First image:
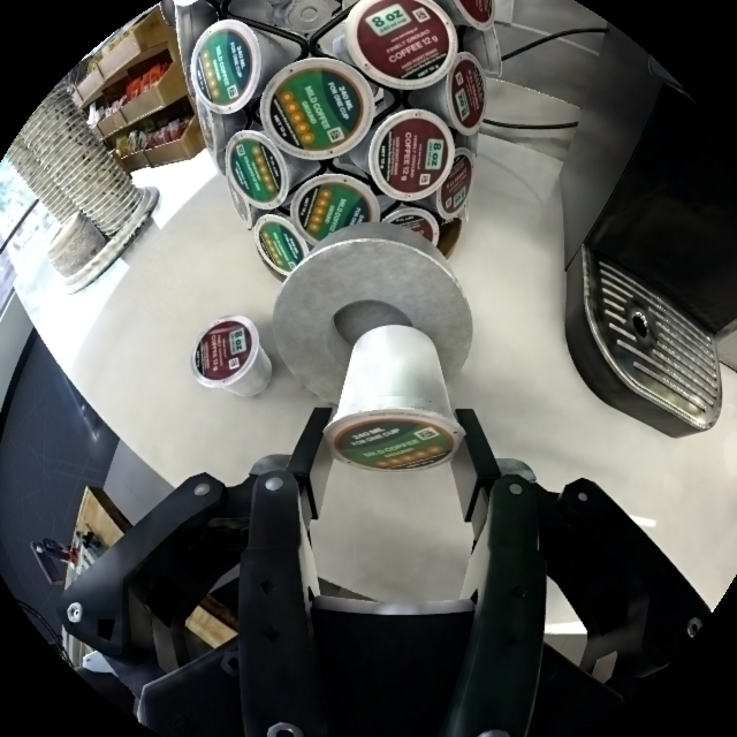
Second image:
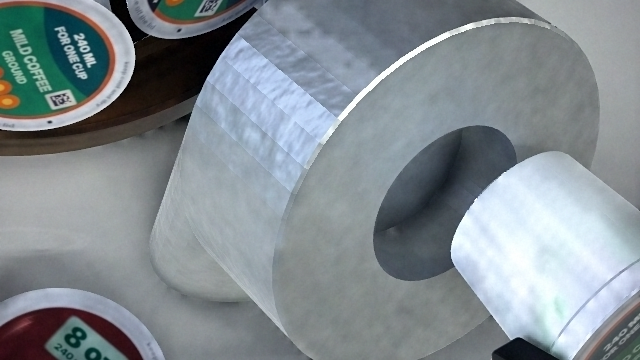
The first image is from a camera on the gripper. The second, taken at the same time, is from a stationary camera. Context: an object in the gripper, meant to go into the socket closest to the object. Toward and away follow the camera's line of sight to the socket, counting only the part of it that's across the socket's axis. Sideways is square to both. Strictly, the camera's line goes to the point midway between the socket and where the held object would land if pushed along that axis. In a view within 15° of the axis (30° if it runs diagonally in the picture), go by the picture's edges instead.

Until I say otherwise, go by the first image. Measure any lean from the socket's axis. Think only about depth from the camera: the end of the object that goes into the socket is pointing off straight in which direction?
Toward the camera
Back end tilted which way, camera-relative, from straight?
Away from the camera.
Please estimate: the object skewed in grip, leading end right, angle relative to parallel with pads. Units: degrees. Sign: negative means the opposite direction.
0
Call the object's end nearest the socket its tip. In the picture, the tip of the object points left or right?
left
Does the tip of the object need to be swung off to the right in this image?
Yes.
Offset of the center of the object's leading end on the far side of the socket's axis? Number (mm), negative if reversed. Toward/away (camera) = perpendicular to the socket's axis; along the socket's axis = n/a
0.0
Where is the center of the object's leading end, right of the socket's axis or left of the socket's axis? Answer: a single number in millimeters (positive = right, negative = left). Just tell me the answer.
+11.1
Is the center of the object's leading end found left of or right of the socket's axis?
Right
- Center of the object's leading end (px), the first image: [394, 353]
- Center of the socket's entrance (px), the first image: [370, 341]
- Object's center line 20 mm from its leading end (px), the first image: [394, 391]
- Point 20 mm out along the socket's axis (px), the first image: [366, 368]
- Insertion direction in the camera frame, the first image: [0.08, -0.62, 0.78]
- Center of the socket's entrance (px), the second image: [446, 205]
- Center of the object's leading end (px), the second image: [508, 207]
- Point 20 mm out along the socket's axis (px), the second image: [503, 252]
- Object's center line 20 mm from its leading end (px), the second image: [565, 266]
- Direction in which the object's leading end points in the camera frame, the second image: [-0.57, -0.64, 0.51]
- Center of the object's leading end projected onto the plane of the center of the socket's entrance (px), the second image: [484, 188]
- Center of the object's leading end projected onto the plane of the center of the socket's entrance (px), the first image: [394, 342]
